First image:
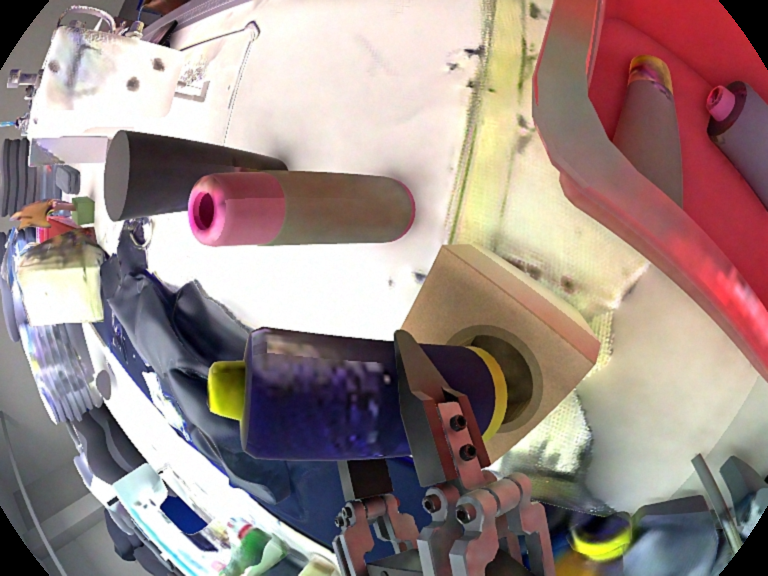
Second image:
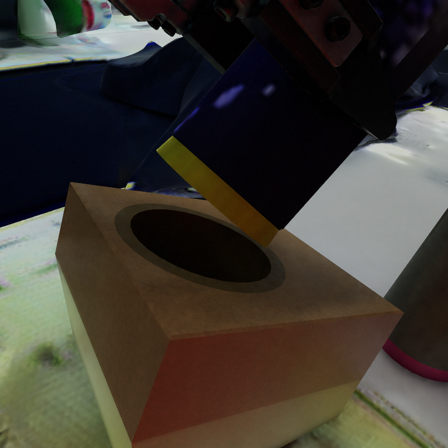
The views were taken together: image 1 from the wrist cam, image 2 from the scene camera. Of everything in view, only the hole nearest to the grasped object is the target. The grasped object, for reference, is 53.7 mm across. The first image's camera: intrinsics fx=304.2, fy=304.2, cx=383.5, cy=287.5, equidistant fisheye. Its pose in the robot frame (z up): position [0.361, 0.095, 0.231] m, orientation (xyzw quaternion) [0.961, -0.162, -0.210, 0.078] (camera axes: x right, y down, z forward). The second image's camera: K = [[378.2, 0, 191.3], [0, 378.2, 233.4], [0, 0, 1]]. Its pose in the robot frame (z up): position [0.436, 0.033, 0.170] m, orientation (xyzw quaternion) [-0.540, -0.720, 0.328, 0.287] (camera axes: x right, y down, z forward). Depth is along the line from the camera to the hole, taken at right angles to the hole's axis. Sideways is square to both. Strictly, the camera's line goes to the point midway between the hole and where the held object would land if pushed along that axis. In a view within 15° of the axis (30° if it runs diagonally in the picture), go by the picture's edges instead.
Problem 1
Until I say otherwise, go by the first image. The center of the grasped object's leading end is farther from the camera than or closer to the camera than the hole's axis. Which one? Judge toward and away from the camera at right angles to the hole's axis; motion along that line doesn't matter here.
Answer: Farther

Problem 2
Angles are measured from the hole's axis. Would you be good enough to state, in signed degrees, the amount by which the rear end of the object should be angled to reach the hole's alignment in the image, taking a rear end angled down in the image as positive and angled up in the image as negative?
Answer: +24°
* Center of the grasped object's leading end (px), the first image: (466,396)
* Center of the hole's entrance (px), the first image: (486,382)
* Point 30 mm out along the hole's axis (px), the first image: (459,405)
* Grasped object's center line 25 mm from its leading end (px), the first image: (430,398)
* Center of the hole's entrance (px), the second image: (202,241)
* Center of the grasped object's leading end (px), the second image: (212,198)
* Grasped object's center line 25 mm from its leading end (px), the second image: (258,146)
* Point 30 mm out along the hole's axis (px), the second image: (229,165)
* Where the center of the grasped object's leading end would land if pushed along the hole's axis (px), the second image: (199,234)
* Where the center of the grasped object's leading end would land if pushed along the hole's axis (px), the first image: (479,386)

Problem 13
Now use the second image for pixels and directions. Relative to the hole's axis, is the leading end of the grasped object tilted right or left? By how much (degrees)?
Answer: 22° left

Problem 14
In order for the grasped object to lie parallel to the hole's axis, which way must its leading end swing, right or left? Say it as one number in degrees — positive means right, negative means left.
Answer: 22
